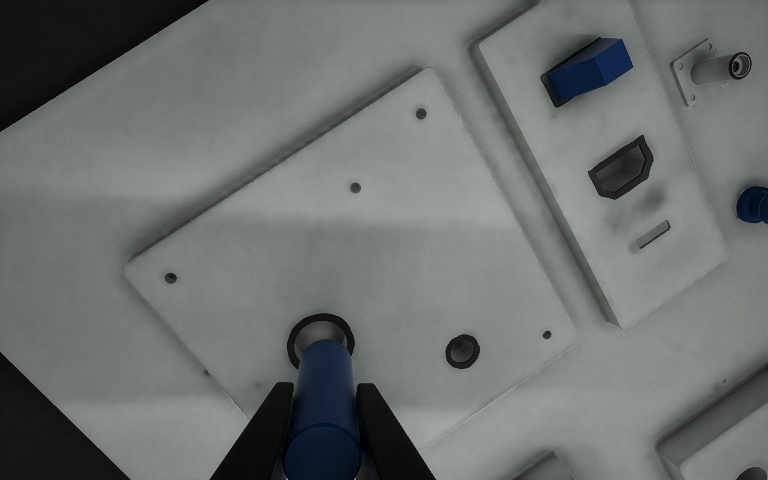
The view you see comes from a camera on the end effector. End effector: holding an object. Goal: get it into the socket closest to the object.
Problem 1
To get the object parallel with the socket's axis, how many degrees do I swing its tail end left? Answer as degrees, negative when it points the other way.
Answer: -4
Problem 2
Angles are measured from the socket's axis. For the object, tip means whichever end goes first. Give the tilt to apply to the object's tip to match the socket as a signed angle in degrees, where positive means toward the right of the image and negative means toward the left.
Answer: -4°
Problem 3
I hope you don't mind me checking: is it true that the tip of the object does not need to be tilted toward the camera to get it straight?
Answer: No
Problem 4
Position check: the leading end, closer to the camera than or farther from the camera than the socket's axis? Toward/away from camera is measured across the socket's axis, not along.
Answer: Farther
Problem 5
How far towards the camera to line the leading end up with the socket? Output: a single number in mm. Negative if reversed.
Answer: 2
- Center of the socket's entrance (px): (321, 345)
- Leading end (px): (326, 363)
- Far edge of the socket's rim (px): (324, 369)
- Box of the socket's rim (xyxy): [294, 321, 347, 369]
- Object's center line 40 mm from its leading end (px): (323, 435)
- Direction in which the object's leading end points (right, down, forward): [-0.11, -0.13, 0.98]
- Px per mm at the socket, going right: 3.1
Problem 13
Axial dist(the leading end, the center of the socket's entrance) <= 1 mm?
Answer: No
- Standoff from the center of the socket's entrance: 9 mm
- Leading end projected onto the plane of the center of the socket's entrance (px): (324, 351)
